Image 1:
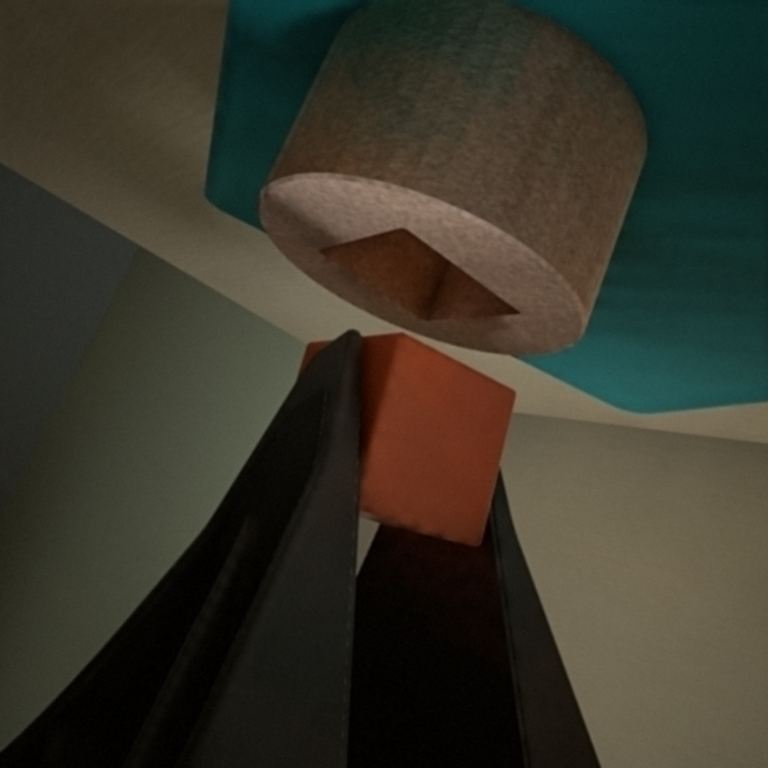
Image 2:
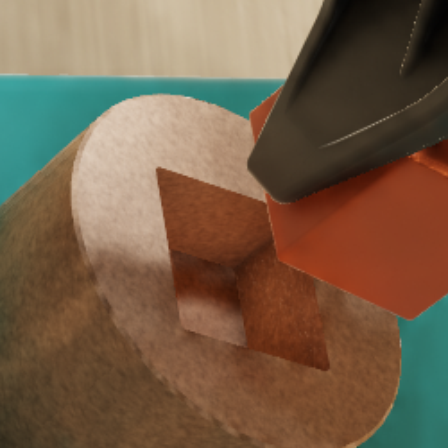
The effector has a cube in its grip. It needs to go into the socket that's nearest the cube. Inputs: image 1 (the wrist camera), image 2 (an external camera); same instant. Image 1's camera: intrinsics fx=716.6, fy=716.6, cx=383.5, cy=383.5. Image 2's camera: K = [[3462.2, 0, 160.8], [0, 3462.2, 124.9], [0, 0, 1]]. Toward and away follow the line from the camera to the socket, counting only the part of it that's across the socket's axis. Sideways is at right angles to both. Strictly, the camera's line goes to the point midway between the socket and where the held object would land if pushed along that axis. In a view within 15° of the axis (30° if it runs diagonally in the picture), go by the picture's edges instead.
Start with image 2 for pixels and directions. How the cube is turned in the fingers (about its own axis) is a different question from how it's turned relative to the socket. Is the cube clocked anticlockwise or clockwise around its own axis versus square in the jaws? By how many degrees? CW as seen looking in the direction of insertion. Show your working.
Across its leading end, its midline runs from [311, 145] to [344, 294]
Square in the fingers, that would run from [312, 145] to [343, 294]
So it's rolled about 0°
Answer: 0°
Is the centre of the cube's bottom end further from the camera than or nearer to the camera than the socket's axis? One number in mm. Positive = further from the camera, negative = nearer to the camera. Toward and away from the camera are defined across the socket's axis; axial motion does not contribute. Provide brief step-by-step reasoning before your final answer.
Image 2: leading end at [327, 218], socket at [242, 269]
Image 1: leading end at [410, 364], socket at [415, 280]
Let g be the gap along the axis, d the offset away from image 2's camera, and s the offset downward in image 2
s ≈ 2.2 mm
In image 2 it looks 15.2 mm out along the axis: 0.8 g + 0.6 d = 15.2
In image 1 it looks 5.2 mm across the axis (right is positive): 0.98 d + 0.21 s = 5.2
Solving: g = 15.4 mm, d = 4.8 mm
Answer: 4.8
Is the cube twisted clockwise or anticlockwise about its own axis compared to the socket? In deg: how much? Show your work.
Across its leading end, its midline runs from [311, 145] to [344, 294]
Matched to the socket, that would run from [308, 144] to [347, 295]
So it's rolled about 3° clockwise
Answer: 3° clockwise
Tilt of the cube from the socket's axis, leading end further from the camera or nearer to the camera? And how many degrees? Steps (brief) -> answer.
Leading end at [327, 218]
10 mm back along its center line: [372, 183]
If it were straight, that would be at [368, 185]
The difference has a component of 4.0 px further from the camera
At about 3.69 px/mm, that's 4.0 / 3.69 = 1.1 mm
Its tail end leans asin(1.1 / 10) = 6° that way, so its leading end points nearer to the camera
Answer: 6° nearer
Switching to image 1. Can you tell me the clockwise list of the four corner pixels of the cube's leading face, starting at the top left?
[306, 340], [402, 329], [519, 390], [415, 391]
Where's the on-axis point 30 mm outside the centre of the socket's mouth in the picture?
[356, 423]
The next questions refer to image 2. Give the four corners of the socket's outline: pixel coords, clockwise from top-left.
[154, 165], [300, 213], [331, 373], [181, 328]
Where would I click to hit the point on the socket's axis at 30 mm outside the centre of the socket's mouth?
[364, 170]
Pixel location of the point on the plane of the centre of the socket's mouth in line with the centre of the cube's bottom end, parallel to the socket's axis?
[266, 268]
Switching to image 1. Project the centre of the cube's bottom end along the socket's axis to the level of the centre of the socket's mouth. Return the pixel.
[439, 293]
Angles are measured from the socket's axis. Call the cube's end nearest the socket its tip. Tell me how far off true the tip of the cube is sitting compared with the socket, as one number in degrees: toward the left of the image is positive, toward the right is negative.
6°
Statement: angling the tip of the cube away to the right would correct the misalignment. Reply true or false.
true
